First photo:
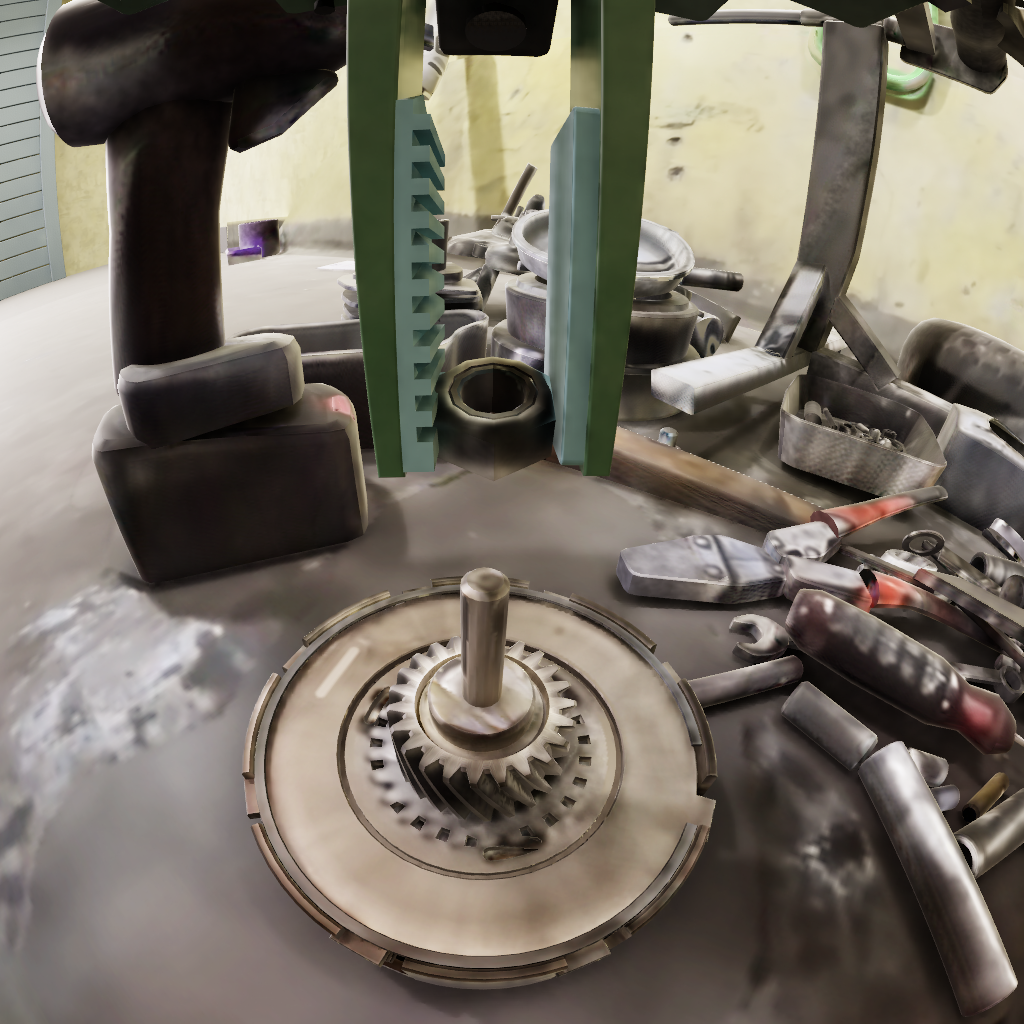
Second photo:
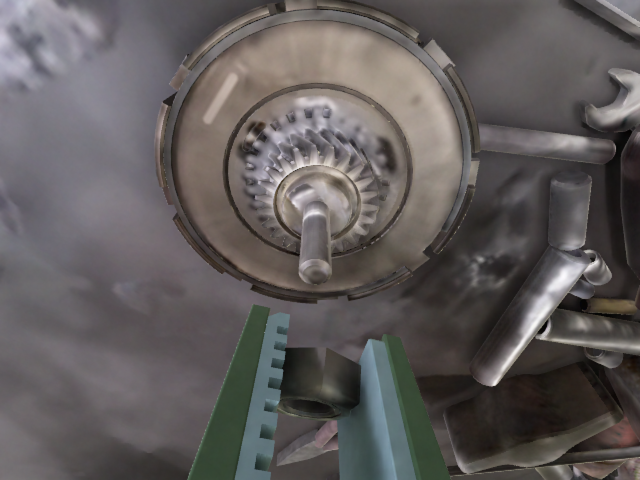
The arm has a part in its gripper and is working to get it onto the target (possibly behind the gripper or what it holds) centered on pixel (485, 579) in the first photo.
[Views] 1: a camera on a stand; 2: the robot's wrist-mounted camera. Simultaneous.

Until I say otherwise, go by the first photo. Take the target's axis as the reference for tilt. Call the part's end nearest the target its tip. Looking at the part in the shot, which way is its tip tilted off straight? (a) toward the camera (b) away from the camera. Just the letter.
b
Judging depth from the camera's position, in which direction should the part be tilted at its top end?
Away from the camera's position
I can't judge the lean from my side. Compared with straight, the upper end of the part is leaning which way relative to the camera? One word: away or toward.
toward
